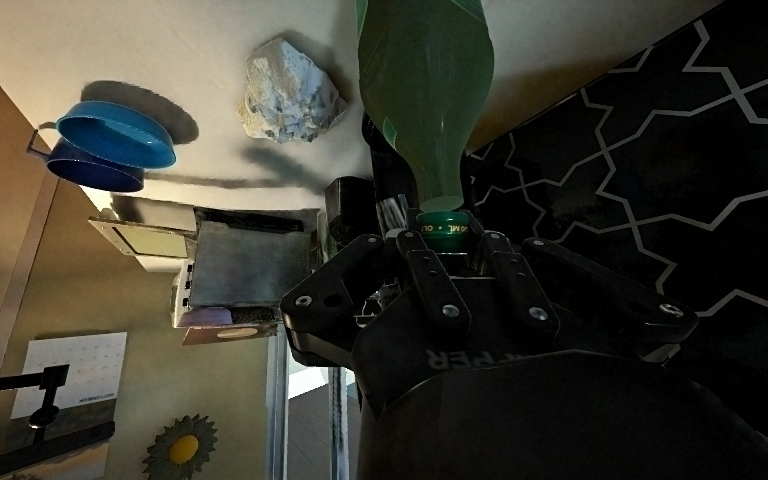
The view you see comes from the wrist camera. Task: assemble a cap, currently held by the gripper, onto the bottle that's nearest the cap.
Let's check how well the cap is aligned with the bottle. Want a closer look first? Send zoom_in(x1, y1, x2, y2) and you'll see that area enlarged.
zoom_in(390, 180, 490, 280)
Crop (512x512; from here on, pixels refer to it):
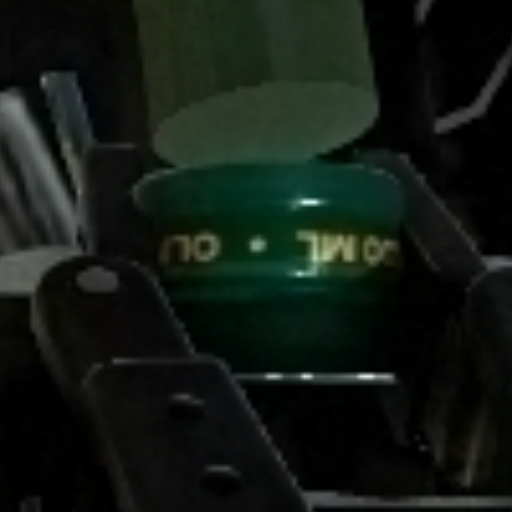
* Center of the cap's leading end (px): (264, 182)
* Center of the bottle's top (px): (263, 129)
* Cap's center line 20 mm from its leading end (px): (263, 352)
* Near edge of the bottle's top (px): (257, 84)
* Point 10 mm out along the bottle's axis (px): (275, 212)
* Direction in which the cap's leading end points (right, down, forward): [0.02, -1.00, 0.07]
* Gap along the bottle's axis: 4 mm
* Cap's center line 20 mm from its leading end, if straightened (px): (287, 347)
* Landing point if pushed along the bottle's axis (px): (260, 151)
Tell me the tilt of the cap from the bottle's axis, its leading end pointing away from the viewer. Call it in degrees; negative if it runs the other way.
-9.6
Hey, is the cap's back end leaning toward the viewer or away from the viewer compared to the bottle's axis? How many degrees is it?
Away, 9.6°
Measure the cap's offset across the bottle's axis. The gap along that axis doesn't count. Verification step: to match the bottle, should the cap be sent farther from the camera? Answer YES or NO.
NO
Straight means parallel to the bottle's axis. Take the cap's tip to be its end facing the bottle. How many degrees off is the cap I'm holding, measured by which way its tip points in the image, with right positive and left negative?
8.1°
